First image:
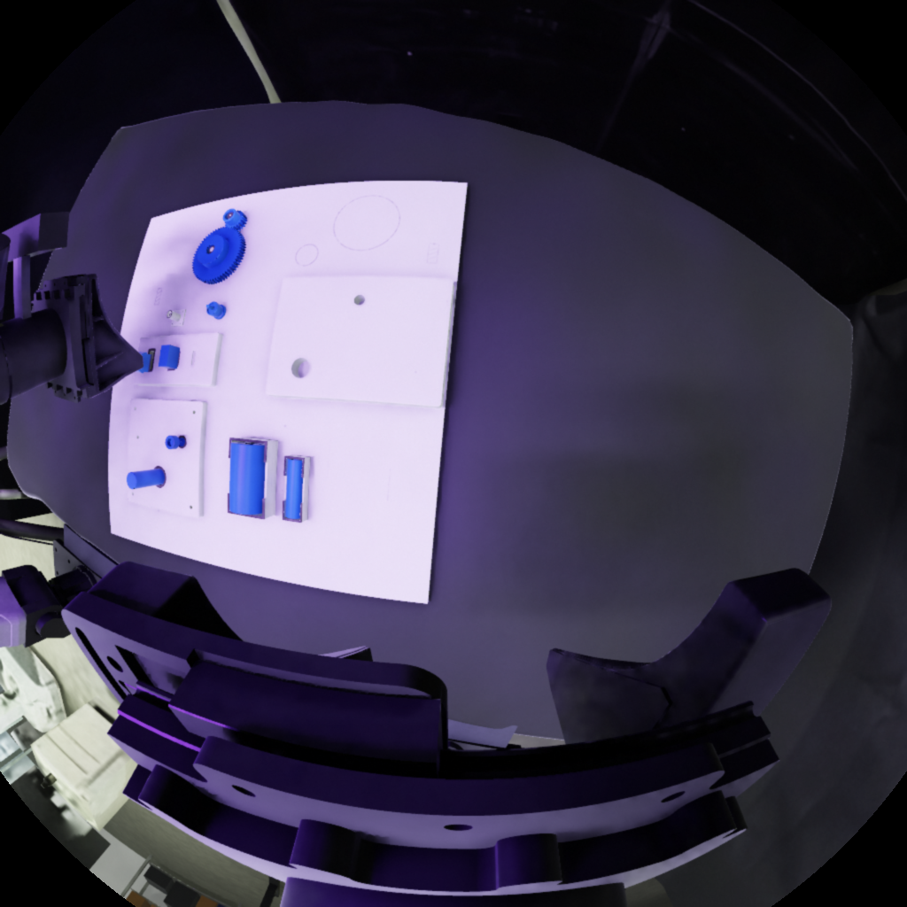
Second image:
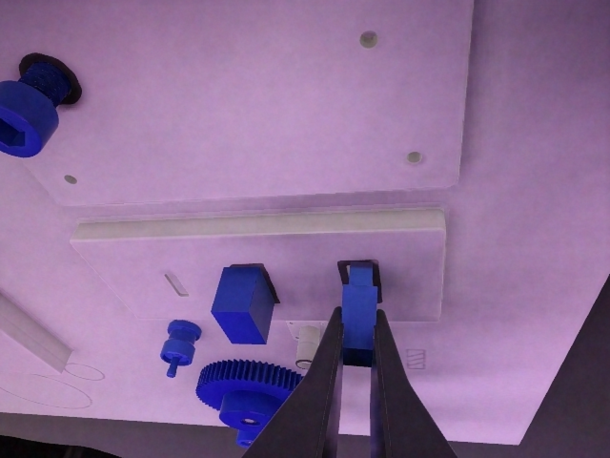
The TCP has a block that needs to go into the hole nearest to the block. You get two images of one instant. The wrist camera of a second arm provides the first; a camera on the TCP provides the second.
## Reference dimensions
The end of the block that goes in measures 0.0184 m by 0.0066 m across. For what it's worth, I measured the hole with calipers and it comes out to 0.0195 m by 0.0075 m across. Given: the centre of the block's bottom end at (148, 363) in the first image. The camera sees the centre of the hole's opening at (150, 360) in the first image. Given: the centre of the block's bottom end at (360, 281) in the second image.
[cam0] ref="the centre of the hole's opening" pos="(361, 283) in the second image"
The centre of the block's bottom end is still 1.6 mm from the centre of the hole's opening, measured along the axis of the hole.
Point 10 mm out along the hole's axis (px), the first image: (144, 358)
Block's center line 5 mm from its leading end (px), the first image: (145, 362)
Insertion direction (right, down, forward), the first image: [0.02, -0.04, 1.00]
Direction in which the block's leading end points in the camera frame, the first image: [0.03, -0.11, 0.99]
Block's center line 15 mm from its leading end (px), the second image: (358, 322)
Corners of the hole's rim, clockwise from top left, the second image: (345, 265), (370, 265), (375, 299), (352, 299)
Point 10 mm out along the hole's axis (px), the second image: (360, 310)
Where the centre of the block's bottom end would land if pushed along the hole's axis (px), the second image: (360, 276)
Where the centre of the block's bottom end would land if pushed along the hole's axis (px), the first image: (149, 363)
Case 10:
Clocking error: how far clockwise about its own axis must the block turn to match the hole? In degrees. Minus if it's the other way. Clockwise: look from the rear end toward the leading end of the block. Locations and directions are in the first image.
-7
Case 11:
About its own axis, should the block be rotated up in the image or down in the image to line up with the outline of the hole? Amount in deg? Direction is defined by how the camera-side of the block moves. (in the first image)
7° up
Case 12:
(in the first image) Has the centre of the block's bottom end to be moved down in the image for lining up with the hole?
No
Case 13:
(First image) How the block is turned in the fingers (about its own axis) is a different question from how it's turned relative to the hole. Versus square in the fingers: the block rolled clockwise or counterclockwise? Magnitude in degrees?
0°
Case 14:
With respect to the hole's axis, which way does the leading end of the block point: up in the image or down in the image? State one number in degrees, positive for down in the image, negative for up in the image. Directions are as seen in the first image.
-4
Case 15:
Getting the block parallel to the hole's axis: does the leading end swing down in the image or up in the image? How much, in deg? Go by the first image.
4° down
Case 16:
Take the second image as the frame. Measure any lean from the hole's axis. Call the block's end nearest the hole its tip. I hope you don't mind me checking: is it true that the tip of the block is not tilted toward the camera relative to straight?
Yes
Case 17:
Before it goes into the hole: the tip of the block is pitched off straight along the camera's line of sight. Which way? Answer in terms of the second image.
Away from the lens
